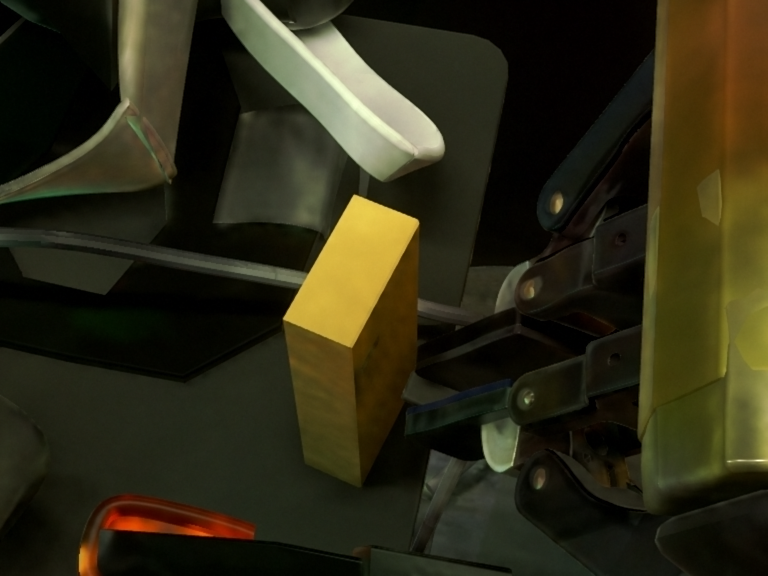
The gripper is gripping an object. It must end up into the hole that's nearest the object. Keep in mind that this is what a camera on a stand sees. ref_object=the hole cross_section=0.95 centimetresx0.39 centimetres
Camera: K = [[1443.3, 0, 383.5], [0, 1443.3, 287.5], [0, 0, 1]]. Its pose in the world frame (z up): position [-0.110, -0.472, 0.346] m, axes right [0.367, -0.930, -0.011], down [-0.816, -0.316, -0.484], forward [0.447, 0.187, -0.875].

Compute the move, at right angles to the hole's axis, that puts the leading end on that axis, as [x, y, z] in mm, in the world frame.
[-0.4, 0.0, 8.8]

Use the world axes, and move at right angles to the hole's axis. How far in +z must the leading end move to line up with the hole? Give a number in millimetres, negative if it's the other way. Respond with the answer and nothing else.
8.8

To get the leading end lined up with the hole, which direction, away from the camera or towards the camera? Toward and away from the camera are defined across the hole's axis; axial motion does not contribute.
Towards

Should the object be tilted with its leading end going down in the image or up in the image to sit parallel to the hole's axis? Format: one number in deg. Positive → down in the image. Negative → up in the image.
2

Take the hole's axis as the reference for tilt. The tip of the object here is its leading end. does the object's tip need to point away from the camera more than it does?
yes

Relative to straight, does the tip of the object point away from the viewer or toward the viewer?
toward

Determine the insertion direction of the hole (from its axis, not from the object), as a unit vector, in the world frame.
[0.07, 1.00, 0.00]

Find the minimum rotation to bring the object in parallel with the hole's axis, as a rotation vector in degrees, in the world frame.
[-18, 1, -6]

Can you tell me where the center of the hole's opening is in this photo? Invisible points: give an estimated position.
(370, 354)

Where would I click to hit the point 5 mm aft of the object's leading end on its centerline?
(425, 392)

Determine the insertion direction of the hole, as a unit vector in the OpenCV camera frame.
[-0.90, -0.37, 0.22]

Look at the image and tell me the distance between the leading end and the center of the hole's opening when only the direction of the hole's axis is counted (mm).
9.1 mm

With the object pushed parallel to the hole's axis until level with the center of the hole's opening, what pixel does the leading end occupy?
(371, 369)

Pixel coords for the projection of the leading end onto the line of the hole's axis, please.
(406, 369)
